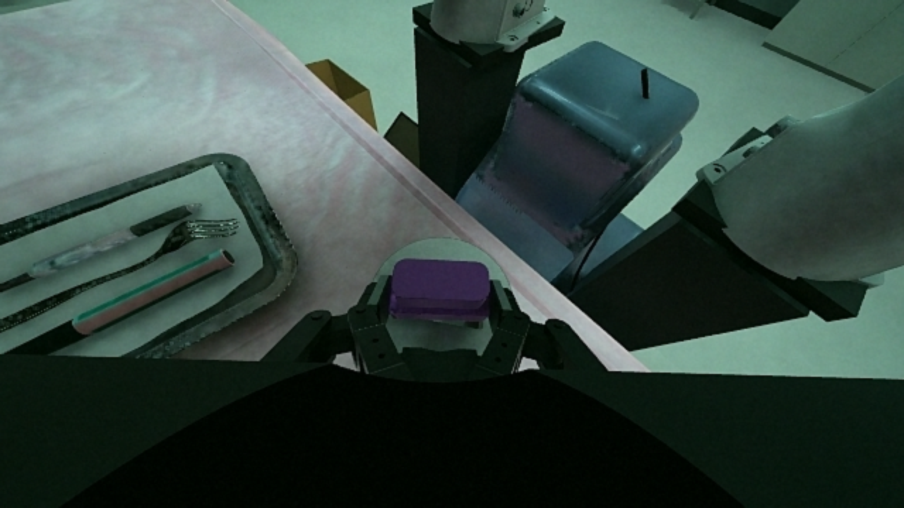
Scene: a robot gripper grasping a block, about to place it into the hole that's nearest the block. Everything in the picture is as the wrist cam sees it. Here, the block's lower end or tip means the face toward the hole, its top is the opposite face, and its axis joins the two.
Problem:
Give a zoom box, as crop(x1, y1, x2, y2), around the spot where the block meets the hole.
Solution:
crop(360, 230, 520, 390)
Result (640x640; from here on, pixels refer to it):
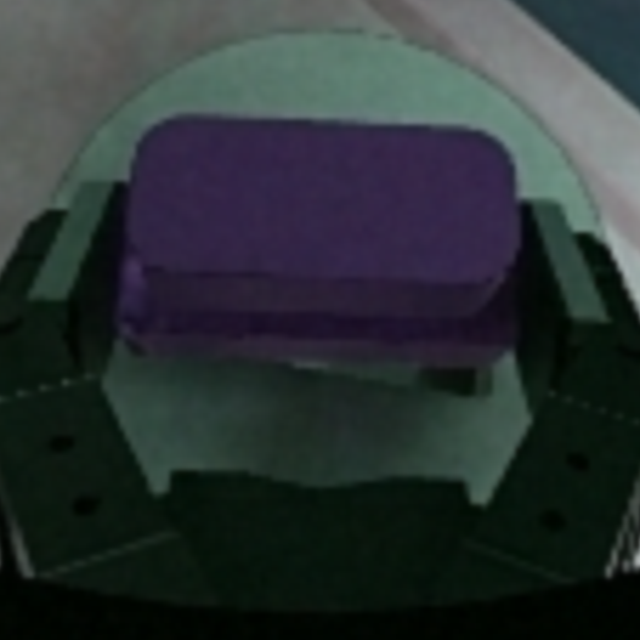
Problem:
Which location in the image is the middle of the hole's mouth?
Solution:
[328, 280]
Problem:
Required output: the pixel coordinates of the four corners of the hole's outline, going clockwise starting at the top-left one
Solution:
[178, 169], [509, 229], [490, 401], [133, 335]
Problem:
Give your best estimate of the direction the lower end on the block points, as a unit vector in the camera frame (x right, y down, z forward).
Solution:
[-0.07, 0.43, 0.90]
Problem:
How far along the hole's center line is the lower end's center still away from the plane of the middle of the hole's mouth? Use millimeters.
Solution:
Hard to tell from this far: roughly 4 to 25 mm. A closer look would help.
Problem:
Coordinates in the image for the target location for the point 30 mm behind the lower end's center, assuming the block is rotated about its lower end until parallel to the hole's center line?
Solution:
[325, 210]
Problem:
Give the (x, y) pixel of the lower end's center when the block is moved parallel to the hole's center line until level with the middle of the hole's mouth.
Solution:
[316, 289]
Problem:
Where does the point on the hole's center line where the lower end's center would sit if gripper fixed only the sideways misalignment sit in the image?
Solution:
[330, 263]
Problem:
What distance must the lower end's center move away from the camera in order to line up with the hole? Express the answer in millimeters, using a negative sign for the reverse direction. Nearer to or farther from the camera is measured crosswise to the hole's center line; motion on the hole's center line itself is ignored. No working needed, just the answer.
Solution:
1.8
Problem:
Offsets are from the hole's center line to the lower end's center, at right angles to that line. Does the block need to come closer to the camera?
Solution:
No.
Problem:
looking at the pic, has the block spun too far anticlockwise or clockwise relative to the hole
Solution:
anticlockwise
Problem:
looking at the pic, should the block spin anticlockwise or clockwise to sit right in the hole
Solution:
clockwise
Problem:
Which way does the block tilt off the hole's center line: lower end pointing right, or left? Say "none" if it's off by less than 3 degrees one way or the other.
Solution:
none
